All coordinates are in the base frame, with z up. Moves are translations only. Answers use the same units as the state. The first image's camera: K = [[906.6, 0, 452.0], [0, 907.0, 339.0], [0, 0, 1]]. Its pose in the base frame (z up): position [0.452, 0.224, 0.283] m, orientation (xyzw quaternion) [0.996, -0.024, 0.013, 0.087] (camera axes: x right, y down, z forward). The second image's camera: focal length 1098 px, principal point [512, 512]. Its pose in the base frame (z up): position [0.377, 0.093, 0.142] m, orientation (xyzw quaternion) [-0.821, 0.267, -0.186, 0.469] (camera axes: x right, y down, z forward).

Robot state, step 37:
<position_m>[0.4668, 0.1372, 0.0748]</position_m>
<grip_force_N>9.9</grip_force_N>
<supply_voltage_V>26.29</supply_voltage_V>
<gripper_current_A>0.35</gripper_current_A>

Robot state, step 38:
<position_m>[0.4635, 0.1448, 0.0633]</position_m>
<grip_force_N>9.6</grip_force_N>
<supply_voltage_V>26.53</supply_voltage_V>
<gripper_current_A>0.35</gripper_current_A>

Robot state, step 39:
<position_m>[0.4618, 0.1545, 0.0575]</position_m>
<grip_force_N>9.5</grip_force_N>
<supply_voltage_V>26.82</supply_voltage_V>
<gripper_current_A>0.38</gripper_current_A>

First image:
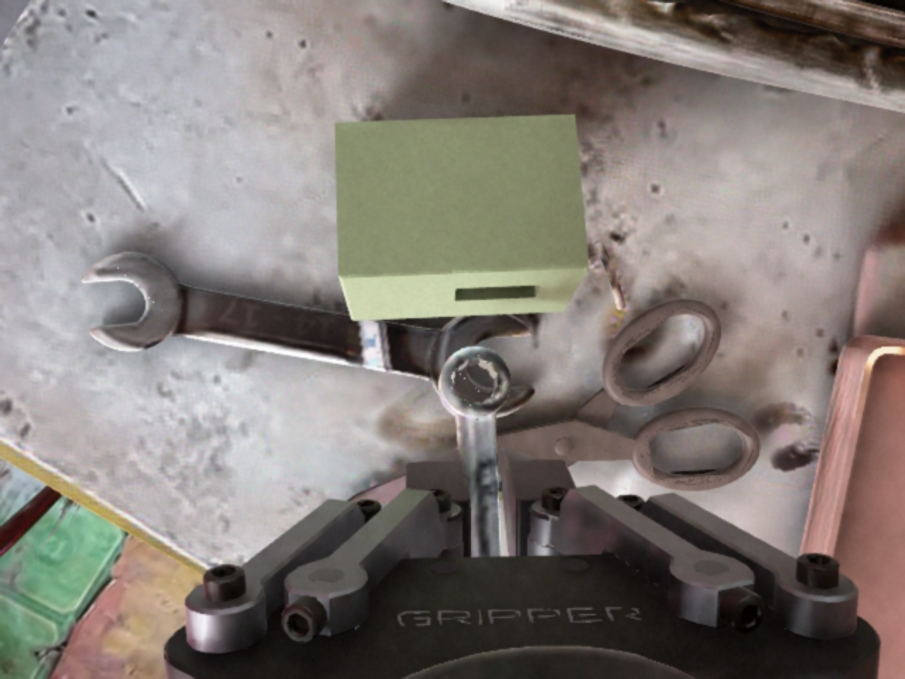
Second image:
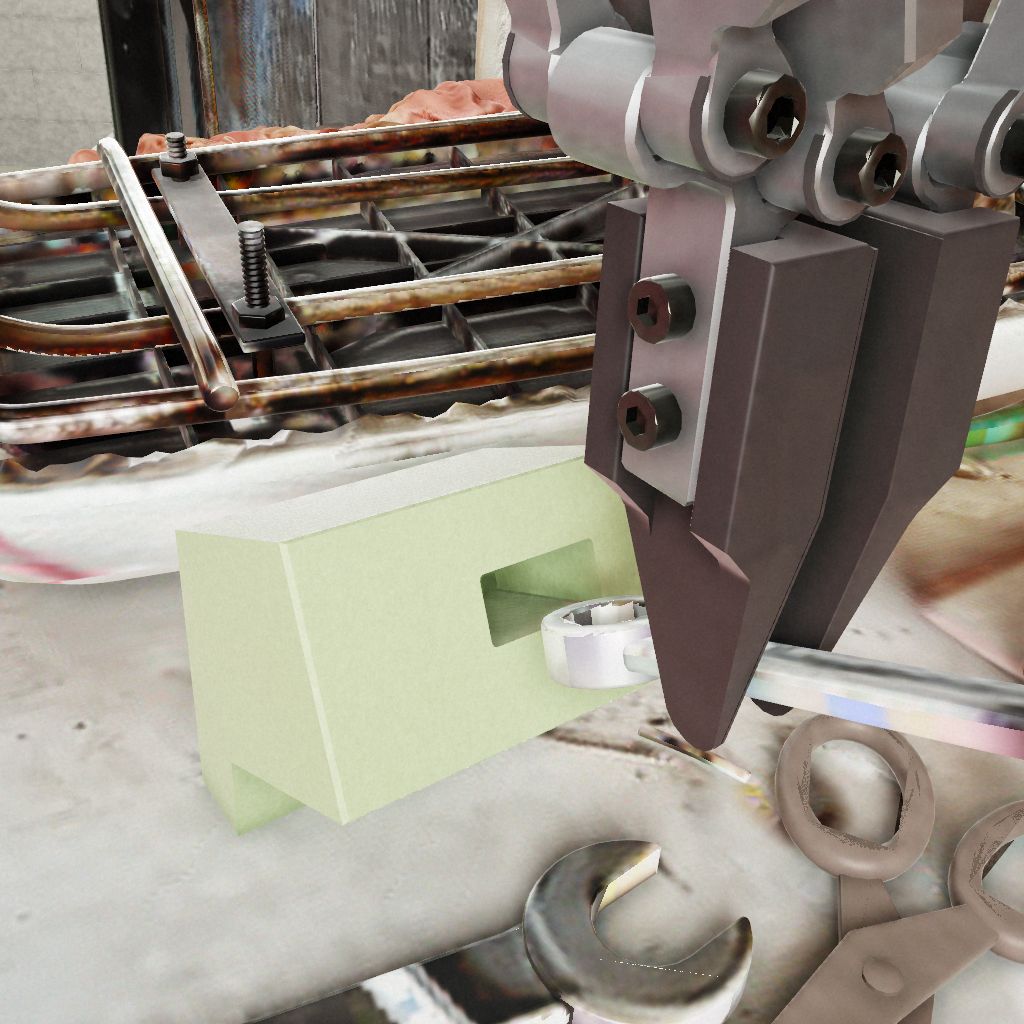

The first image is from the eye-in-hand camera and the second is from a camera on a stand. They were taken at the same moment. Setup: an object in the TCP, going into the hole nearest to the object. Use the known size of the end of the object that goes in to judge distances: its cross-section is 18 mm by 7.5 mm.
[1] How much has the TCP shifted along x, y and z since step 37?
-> [-0.0050, 0.0173, -0.0173]

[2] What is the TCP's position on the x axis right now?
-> 0.4618 m

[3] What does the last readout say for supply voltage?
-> 26.82 V

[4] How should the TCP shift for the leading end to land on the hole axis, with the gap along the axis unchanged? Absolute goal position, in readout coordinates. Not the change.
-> [0.4687, 0.1554, 0.0596]

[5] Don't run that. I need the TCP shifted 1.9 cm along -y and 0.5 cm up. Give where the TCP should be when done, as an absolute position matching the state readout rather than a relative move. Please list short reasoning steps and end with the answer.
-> Now at [0.4618, 0.1545, 0.0575]
Move by [0.0000, -0.0190, 0.0050]
x: 0.4618 + 0.0000 = 0.4618
y: 0.1545 - 0.0190 = 0.1355
z: 0.0575 + 0.0050 = 0.0625
So: [0.4618, 0.1355, 0.0625]
